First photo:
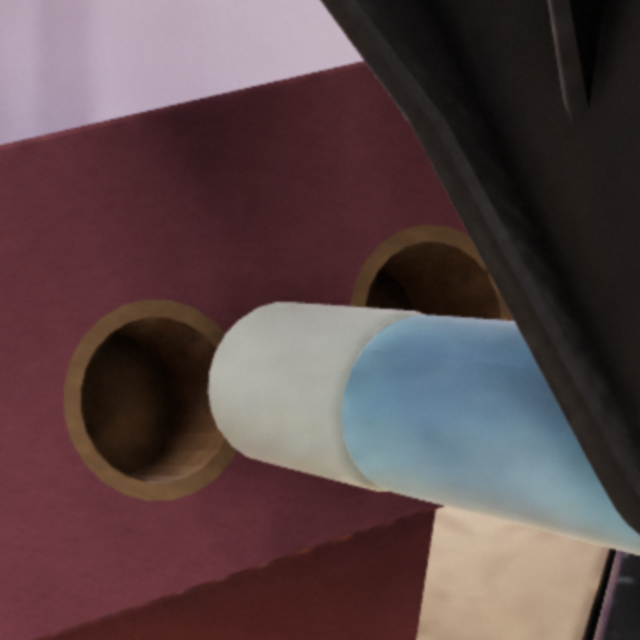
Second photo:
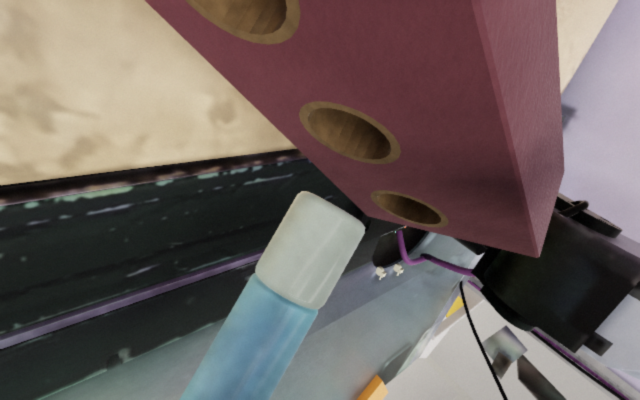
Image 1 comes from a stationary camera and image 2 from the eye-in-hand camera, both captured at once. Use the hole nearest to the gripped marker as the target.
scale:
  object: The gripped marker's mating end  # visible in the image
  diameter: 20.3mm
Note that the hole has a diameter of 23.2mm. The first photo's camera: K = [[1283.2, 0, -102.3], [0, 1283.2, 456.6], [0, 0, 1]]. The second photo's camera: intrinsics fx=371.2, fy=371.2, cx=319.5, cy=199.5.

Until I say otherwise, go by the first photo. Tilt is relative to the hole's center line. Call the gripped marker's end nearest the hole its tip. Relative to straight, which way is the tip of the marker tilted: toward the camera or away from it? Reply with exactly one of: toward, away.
toward

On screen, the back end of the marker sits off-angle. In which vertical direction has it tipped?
Down

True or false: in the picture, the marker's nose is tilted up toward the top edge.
True

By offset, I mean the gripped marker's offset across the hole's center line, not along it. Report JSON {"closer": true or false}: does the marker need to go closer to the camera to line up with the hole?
{"closer": true}

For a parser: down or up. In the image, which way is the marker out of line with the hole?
up
